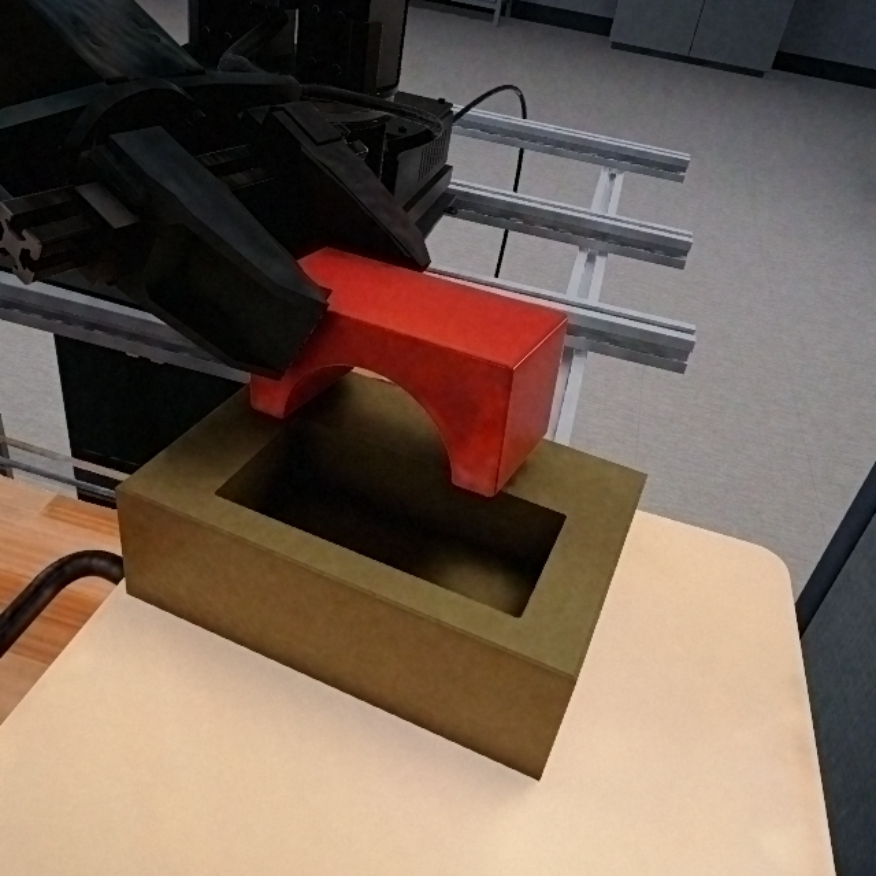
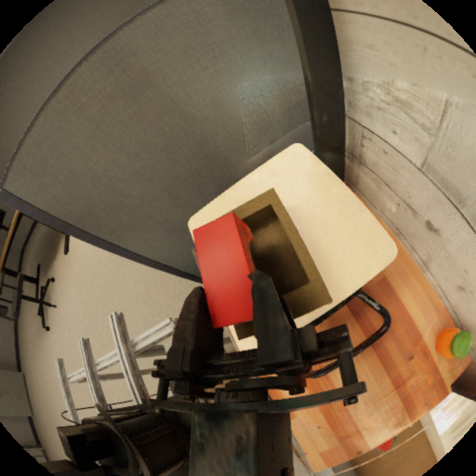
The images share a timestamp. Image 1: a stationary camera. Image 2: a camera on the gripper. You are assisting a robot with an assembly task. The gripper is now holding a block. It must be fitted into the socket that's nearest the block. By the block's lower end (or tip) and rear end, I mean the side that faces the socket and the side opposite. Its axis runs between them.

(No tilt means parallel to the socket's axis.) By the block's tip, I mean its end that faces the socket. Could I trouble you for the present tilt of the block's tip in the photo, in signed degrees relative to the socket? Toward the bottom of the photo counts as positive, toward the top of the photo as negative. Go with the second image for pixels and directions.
-4°

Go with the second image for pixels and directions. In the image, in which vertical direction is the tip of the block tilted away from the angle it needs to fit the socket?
Up

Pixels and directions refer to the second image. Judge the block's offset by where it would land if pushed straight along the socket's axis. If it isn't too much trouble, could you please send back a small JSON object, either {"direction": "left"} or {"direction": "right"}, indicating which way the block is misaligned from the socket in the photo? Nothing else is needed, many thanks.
{"direction": "left"}

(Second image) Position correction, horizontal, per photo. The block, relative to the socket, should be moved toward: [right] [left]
Right

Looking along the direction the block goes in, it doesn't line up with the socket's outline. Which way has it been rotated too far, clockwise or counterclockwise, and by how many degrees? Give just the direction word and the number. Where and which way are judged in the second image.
clockwise 6

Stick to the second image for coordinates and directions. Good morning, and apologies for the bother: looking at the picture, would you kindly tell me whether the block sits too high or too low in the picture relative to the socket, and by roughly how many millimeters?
Too low, by 16.7 mm
